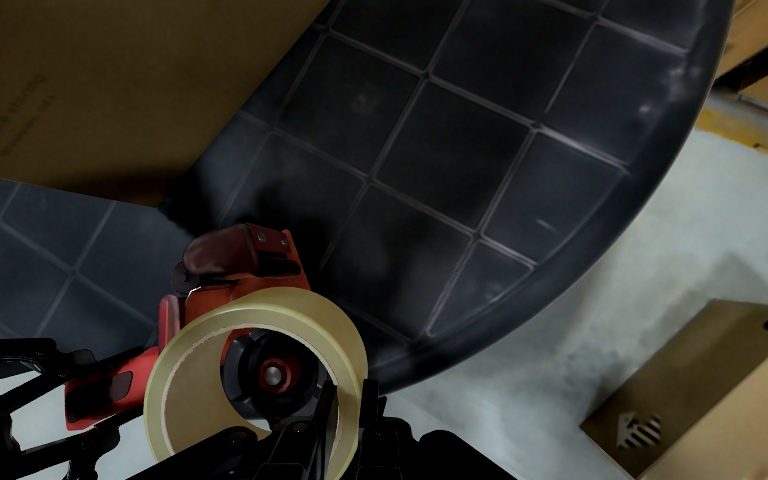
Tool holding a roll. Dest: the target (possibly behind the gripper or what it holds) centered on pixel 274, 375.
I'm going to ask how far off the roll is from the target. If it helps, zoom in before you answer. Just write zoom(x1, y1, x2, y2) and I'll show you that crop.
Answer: zoom(160, 200, 440, 480)
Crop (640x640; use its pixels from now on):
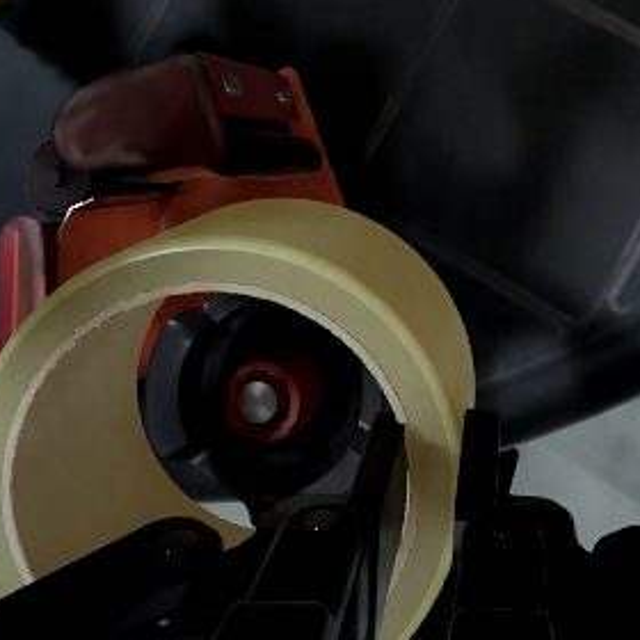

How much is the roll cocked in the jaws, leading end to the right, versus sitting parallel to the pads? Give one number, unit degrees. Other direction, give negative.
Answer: 0

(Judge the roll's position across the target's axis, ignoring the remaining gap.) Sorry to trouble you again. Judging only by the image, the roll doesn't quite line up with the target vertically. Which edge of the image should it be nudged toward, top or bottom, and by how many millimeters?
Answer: Bottom, 7.6 mm

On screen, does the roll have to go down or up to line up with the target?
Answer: Down

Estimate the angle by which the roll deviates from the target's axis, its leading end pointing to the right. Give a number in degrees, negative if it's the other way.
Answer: -7

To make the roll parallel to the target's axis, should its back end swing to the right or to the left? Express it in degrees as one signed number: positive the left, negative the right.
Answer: 7

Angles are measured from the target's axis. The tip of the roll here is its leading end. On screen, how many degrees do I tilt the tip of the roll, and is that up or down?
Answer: 6°, down

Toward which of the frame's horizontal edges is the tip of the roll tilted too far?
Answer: Toward the top edge
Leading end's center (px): x=285, y=385
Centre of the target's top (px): x=261, y=402
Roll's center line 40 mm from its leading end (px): x=228, y=465
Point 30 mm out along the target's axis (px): x=203, y=444
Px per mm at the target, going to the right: 3.5
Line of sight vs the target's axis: 30°
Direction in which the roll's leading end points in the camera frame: [-0.01, -0.01, 1.00]
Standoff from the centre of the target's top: 9.7 mm
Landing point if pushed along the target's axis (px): x=300, y=374
